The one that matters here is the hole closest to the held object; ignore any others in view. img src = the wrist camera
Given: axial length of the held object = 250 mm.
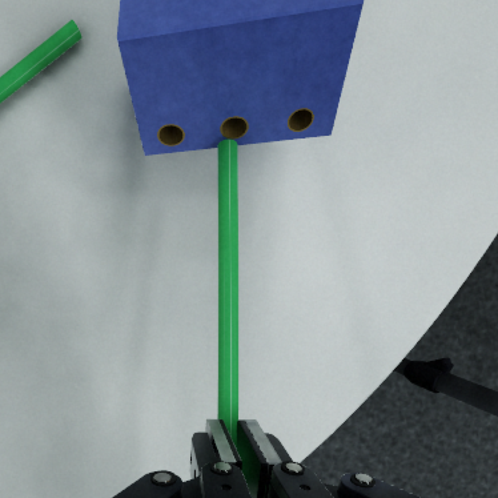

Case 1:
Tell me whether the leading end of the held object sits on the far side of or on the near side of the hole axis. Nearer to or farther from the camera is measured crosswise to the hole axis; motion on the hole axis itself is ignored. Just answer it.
far side
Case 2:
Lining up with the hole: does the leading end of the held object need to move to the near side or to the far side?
near side
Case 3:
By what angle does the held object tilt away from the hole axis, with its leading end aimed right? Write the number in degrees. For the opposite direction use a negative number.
1
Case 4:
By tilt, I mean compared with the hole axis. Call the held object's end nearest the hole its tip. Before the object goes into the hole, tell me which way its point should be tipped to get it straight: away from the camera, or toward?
Away
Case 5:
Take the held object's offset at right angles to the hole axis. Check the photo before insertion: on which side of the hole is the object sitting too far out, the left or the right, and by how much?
The left, 3 mm
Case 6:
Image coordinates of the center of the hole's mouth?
x=234, y=128
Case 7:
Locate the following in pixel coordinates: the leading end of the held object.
x=227, y=145
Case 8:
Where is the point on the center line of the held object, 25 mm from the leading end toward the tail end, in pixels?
x=227, y=200
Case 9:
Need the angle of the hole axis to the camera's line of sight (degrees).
40
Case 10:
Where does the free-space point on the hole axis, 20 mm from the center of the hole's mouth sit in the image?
x=235, y=165
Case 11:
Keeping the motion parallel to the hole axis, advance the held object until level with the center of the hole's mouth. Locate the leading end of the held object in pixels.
x=227, y=141
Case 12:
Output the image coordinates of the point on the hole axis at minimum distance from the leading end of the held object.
x=234, y=132
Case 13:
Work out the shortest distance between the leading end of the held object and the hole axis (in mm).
7
